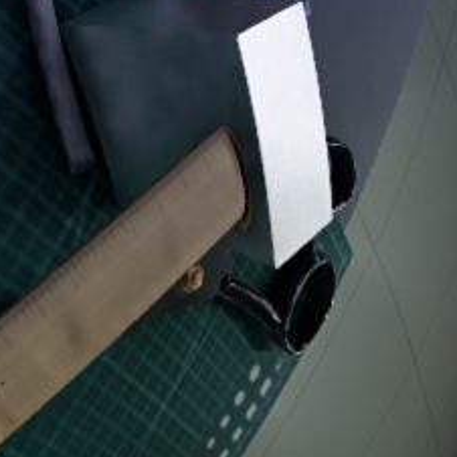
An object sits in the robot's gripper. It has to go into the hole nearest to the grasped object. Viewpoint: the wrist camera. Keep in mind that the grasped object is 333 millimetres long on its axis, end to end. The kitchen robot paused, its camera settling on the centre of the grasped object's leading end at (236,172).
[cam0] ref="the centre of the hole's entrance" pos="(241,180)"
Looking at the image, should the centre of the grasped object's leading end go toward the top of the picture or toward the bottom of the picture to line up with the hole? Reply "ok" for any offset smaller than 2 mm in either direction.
Down
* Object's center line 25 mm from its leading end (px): (182,223)
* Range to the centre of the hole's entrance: 20.0 cm
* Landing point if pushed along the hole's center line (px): (256,157)
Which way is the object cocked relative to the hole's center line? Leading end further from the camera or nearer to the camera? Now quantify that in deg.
0°
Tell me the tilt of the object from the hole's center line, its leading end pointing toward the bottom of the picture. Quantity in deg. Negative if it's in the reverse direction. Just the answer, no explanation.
-5
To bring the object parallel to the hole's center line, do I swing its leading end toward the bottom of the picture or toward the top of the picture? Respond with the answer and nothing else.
Down
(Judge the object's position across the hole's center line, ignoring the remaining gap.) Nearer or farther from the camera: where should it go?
farther
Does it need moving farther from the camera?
Yes.
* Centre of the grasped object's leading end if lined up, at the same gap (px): (220,196)
